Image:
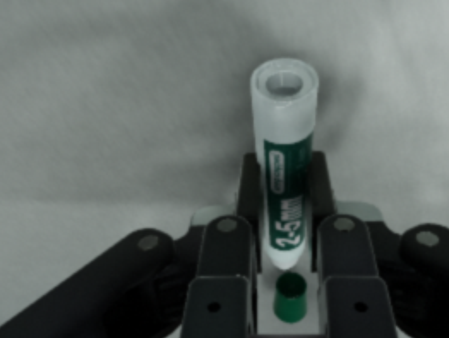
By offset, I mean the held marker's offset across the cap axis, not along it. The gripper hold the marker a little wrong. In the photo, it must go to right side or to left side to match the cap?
Right side

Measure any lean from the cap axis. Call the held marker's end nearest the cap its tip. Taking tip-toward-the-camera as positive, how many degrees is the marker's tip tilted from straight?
-6 degrees
